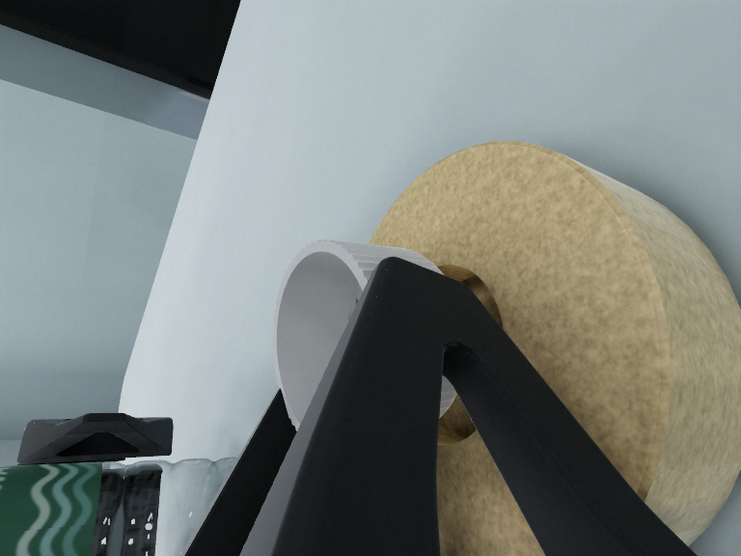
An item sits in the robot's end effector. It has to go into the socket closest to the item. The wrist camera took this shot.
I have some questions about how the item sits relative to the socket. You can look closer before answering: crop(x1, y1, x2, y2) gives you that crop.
crop(220, 190, 560, 530)
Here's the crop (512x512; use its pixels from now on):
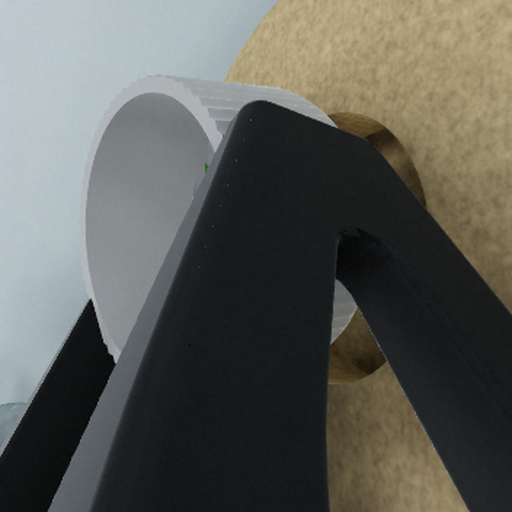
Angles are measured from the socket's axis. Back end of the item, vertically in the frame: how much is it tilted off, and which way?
8.2°, down
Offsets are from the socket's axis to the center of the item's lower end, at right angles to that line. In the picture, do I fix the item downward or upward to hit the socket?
Fix it downward in the picture.
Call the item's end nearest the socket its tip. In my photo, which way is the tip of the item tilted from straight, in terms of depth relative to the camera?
Away from the camera
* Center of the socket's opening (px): [326, 242]
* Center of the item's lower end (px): [274, 222]
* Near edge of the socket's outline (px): [429, 255]
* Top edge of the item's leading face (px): [273, 90]
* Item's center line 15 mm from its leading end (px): [163, 230]
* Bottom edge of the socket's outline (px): [313, 380]
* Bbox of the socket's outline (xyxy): [252, 112, 429, 383]
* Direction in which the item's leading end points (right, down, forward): [0.80, 0.03, 0.60]
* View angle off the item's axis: 49.0 degrees
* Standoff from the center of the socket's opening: 8.2 mm
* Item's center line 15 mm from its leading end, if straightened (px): [157, 208]
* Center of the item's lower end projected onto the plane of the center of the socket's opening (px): [328, 229]
